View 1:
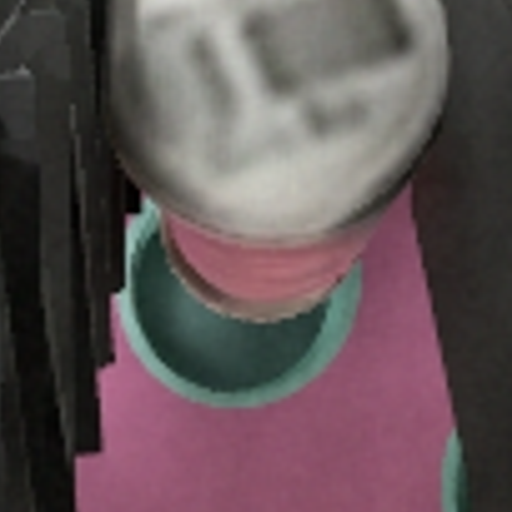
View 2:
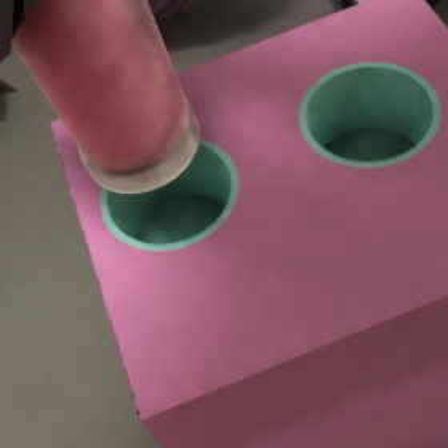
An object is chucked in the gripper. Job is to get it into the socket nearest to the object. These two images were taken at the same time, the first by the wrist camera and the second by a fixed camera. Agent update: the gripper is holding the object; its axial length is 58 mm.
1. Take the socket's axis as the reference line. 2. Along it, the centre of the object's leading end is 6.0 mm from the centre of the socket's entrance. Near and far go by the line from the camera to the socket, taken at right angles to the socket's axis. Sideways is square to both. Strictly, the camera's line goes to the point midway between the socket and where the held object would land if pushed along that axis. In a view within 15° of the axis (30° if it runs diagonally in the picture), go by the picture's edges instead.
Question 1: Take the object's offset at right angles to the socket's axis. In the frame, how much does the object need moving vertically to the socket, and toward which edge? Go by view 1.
5.8 mm, toward the bottom edge
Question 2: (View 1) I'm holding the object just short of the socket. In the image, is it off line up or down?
up
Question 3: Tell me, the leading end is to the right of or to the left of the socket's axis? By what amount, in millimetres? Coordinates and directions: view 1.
right, 2.2 mm
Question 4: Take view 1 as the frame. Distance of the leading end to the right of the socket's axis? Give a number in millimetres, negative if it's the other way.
2.2
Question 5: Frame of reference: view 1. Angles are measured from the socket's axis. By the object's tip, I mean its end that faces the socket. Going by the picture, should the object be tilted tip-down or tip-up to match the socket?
tip-up
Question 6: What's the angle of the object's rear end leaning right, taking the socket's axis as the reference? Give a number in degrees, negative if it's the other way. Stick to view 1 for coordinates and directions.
-3
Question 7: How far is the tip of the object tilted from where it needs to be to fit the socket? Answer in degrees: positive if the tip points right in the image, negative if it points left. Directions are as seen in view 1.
+3°
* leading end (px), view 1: [264, 212]
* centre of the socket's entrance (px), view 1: [239, 275]
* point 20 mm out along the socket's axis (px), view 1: [249, 258]
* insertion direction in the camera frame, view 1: [-0.06, 0.34, 0.94]
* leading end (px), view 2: [143, 146]
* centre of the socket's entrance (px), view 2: [168, 190]
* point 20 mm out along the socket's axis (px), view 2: [134, 105]
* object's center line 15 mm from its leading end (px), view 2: [109, 81]
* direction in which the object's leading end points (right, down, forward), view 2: [0.21, 0.45, 0.87]
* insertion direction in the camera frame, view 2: [0.15, 0.48, 0.87]
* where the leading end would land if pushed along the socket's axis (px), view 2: [152, 169]
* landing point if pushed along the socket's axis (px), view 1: [260, 219]
